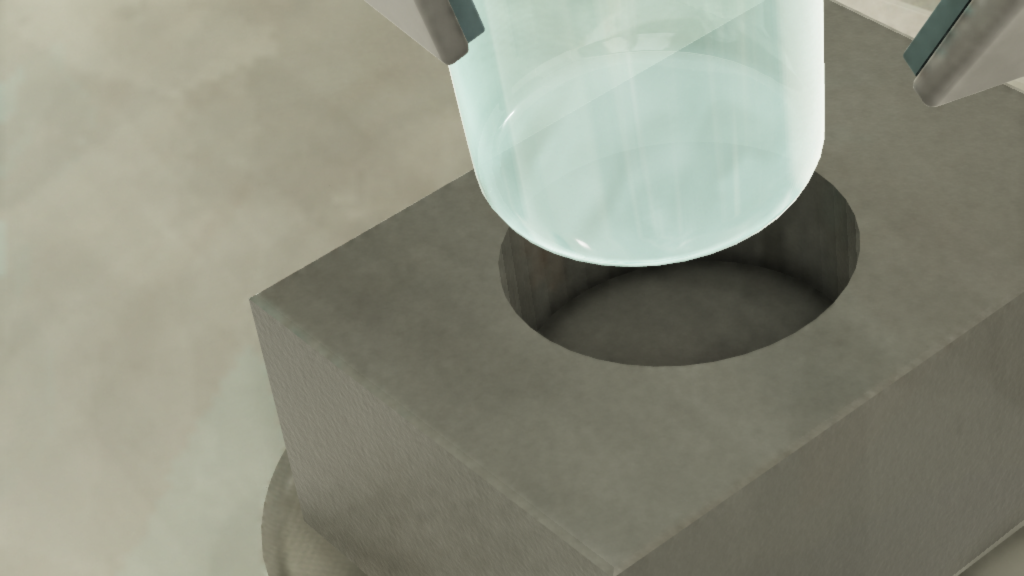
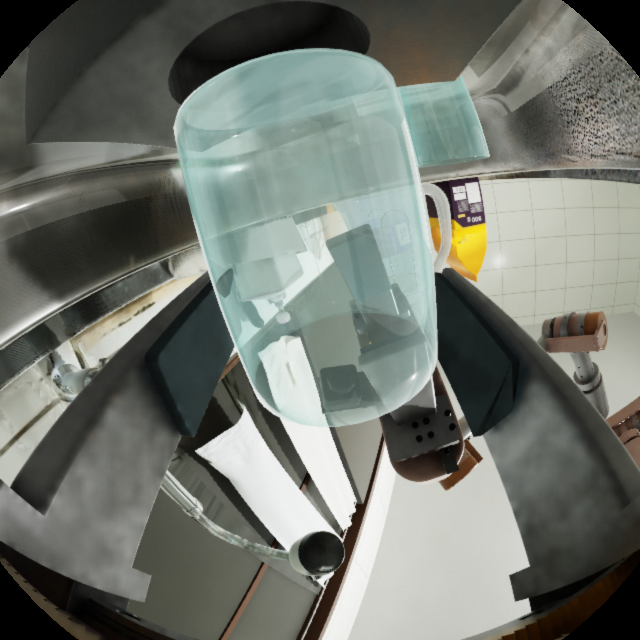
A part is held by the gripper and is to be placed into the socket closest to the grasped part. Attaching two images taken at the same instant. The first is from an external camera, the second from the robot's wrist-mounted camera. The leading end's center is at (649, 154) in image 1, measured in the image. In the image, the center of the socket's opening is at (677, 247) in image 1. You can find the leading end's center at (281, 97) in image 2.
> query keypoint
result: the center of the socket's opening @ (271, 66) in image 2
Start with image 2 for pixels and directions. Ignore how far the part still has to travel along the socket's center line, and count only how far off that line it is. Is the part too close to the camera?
Yes.

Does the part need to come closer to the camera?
No.
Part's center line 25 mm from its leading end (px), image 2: (305, 193)
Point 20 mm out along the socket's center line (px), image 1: (666, 137)

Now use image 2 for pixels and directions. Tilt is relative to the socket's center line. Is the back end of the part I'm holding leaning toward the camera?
No.

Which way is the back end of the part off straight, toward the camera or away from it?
Away from the camera, by 4°.
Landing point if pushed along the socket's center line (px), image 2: (268, 55)
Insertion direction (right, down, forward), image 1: [0.12, 0.77, 0.62]
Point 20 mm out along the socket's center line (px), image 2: (290, 127)
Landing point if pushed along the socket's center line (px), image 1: (657, 226)
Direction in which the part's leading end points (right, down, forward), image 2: [-0.22, -0.87, -0.44]

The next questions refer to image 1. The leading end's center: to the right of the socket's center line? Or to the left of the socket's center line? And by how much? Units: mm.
2.7 mm left

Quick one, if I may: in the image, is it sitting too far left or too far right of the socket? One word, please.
left
